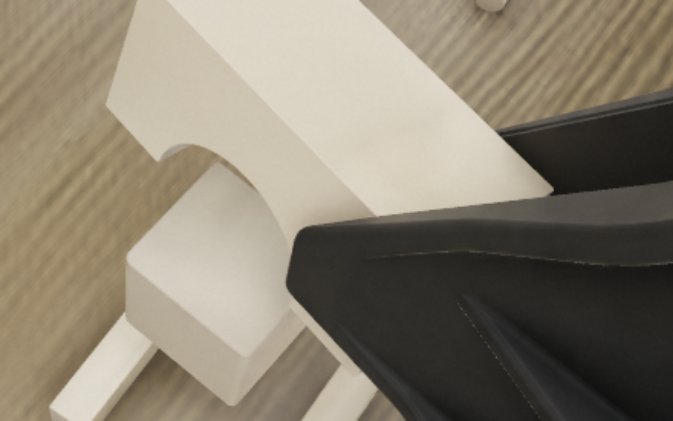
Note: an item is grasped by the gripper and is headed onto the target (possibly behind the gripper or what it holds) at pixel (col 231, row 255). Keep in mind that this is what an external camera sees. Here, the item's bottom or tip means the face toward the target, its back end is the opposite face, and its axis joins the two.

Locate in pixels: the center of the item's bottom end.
(285, 200)
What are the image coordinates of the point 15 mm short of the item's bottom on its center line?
(316, 142)
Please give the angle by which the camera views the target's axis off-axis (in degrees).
26
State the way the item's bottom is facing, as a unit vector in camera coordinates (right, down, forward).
[-0.26, 0.54, 0.80]
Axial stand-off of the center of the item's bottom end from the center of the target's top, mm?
27 mm
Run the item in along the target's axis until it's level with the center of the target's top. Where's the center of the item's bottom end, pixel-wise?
(266, 267)
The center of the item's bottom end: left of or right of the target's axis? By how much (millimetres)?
7 mm right
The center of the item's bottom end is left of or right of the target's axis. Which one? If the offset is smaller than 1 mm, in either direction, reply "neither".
Right
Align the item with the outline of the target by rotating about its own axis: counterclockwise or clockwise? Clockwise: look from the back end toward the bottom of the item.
Counterclockwise
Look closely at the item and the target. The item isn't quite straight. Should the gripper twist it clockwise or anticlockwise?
anticlockwise
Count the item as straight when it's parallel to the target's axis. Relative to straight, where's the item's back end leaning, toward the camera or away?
It's leaning away from the camera.
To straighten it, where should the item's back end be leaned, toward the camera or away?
It should be leaned toward the camera.
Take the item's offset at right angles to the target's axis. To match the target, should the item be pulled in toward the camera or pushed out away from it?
Pushed out
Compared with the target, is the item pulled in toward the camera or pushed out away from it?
Pulled in
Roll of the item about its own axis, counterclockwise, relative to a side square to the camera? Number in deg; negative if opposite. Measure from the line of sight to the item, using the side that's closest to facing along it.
-24
